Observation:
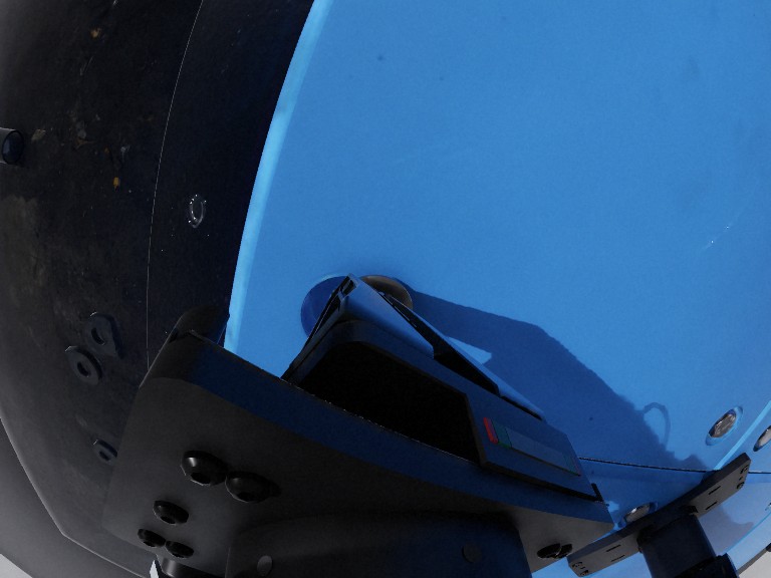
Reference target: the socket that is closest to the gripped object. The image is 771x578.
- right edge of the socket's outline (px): x=394, y=330
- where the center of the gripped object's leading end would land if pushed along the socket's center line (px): x=375, y=305
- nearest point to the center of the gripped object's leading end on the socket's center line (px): x=346, y=325
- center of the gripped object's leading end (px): x=374, y=309
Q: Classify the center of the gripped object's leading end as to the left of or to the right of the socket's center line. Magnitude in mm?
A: right, 10 mm
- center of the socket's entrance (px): x=347, y=320
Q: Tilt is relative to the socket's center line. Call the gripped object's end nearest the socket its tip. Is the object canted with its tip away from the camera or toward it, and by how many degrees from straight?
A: Tip away from the camera, 3°
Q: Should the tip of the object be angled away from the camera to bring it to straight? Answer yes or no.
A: no
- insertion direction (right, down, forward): [0.04, -0.42, 0.91]
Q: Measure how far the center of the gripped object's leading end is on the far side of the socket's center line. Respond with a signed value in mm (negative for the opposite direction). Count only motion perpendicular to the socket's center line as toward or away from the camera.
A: -10
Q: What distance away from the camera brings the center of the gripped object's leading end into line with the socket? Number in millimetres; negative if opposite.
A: 10
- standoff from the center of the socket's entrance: 4 mm
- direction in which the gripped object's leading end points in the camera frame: [-0.01, -0.38, 0.92]
